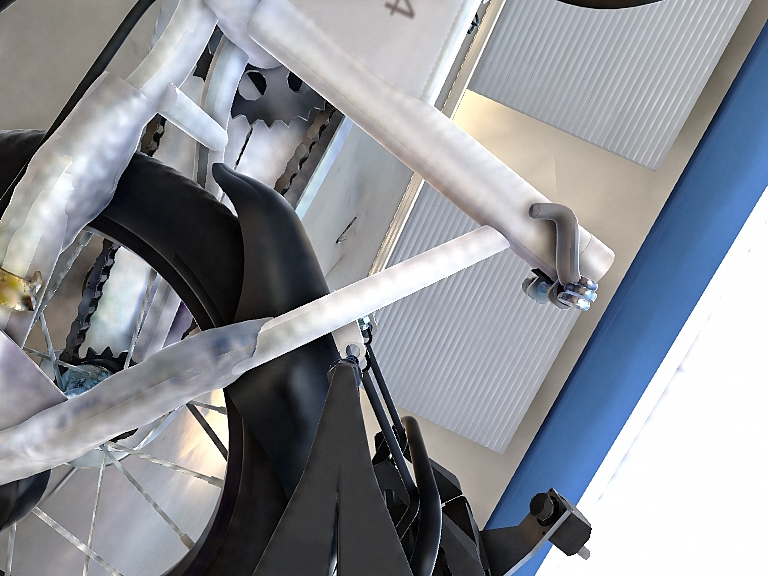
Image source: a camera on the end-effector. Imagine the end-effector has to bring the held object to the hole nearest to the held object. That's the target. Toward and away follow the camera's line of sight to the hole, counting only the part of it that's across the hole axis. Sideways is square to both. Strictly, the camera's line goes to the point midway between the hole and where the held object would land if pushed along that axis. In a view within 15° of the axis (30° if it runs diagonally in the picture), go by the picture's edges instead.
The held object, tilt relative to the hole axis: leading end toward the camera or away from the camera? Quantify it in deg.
Can't tell exactly from this view: probably between 5° toward and 26° away. I'd look again from closer, or from another side.

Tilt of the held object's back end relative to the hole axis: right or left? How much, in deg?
Unclear from this view: probably between 18° left and 12° right. I'd look again from closer, or from another side.

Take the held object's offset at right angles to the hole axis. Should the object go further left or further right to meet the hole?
left

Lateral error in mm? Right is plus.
2 mm

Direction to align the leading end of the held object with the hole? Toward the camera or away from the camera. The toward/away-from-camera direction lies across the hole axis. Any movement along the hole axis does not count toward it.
away

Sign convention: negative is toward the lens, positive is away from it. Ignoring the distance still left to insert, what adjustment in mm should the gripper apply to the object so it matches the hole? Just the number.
4

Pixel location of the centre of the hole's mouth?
x=352, y=351

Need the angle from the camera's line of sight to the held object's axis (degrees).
16

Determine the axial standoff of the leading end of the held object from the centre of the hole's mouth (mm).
27

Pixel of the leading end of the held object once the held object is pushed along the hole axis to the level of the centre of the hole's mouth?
x=359, y=346
